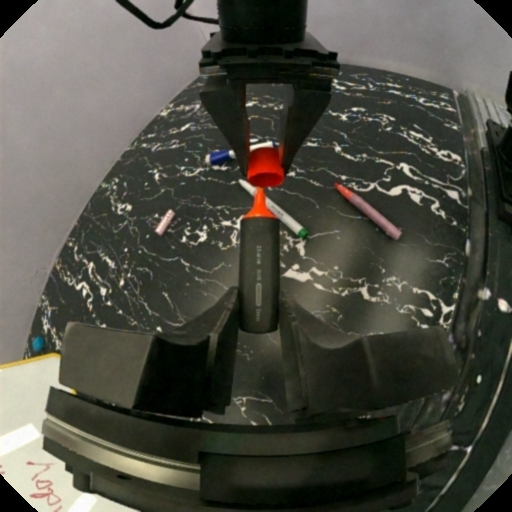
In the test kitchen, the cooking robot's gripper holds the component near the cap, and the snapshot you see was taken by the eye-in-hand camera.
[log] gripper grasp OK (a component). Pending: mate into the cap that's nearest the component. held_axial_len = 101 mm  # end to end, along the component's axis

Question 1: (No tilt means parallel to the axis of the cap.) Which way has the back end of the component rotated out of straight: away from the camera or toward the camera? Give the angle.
Away from the camera, 10°

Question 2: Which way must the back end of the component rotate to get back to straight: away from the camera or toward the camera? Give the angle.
Toward the camera, 10°

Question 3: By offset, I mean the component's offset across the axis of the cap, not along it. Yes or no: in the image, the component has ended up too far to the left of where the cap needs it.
Yes

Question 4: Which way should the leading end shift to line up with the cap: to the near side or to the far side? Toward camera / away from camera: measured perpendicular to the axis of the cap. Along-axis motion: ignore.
near side

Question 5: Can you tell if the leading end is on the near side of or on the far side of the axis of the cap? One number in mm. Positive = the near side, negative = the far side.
-1.8
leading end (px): [260, 187]
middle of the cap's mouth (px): [265, 180]
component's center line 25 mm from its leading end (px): [259, 218]
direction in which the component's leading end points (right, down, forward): [0.02, -0.96, 0.26]
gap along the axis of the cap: 6.0 mm
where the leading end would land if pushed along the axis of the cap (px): [260, 181]
